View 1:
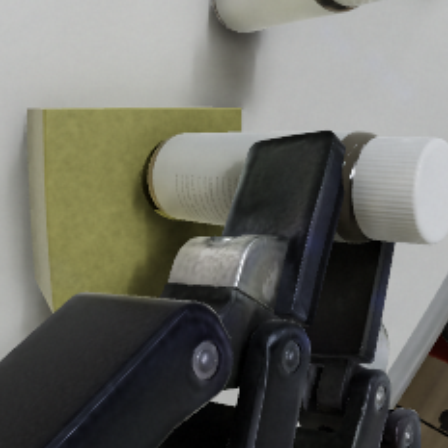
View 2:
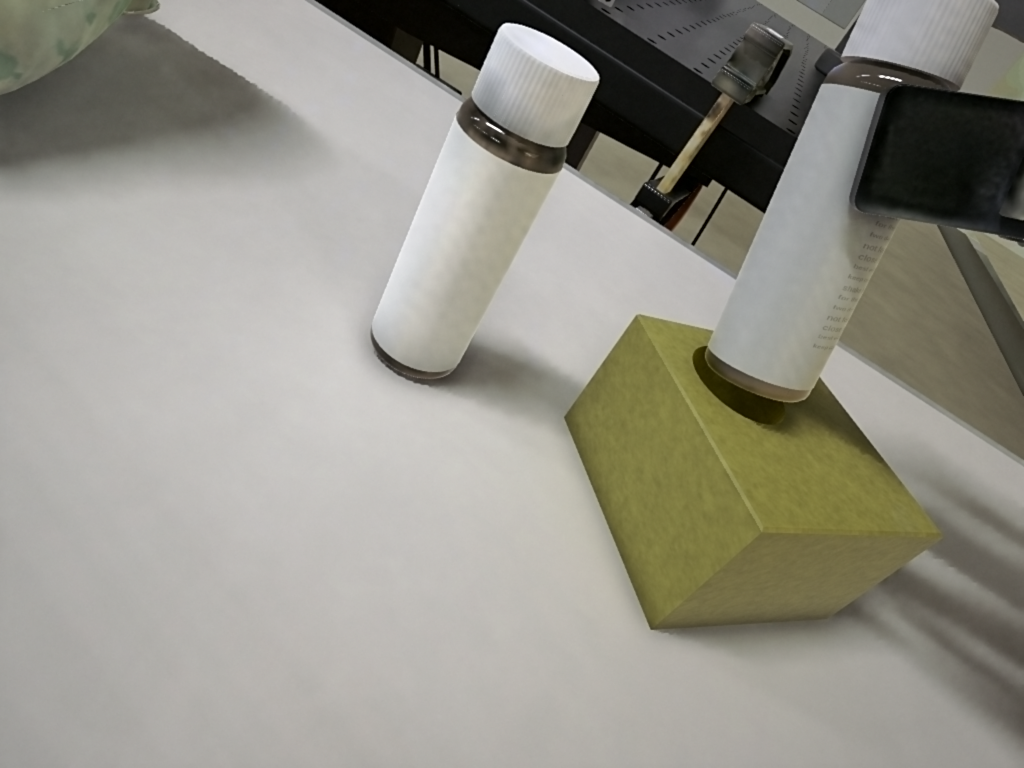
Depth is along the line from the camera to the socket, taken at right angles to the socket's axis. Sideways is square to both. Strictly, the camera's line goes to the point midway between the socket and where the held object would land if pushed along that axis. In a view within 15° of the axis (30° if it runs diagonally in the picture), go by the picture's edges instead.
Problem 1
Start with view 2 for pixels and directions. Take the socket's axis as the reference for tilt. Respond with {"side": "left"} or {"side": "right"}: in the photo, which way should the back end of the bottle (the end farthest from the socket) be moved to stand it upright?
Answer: {"side": "right"}

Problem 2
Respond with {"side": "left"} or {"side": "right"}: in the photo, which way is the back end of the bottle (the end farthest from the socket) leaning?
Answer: {"side": "left"}

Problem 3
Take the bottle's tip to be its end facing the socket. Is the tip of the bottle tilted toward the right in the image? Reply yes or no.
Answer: yes

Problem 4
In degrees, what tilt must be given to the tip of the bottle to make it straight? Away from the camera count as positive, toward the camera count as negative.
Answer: +8°

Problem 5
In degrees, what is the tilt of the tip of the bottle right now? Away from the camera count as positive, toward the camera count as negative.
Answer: -8°

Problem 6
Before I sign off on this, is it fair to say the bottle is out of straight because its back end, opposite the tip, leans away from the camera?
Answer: Yes

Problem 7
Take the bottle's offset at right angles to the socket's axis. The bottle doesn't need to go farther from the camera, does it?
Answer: Yes, it does.

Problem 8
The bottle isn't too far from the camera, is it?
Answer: No, it isn't.

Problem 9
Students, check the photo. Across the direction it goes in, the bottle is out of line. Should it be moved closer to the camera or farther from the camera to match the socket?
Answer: Farther

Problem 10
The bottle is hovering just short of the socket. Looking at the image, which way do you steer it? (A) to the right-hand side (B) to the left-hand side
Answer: B
